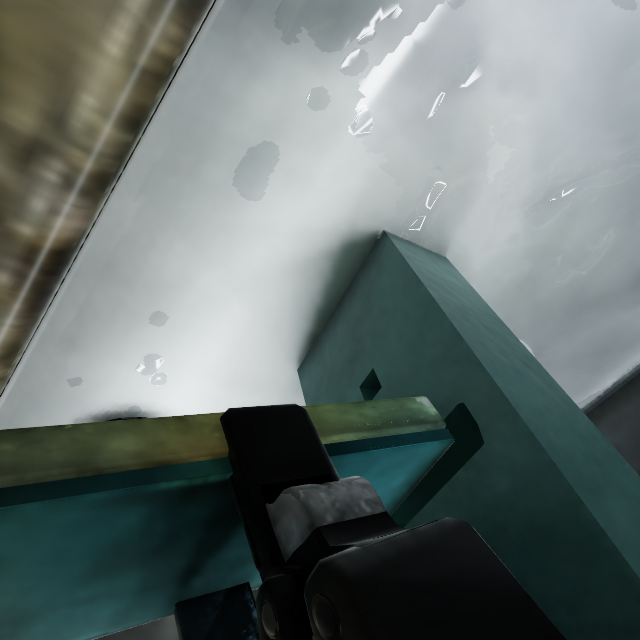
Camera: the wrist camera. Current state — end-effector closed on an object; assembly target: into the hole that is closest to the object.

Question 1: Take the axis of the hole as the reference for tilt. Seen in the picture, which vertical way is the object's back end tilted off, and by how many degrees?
Down, 15°

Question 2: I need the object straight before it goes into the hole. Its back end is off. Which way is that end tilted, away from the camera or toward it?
Toward the camera.

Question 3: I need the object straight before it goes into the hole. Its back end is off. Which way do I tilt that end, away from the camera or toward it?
Away from the camera.

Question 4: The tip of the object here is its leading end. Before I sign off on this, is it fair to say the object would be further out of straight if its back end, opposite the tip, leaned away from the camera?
No

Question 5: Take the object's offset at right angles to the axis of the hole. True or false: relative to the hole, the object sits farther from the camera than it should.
False

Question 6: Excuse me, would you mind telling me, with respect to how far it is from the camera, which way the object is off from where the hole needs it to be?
Too near the camera

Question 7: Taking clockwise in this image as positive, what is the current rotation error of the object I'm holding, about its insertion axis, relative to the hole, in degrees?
+2°

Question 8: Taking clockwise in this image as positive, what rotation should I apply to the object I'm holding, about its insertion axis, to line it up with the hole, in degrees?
-2°

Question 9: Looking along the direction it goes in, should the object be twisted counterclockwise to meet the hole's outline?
Yes.
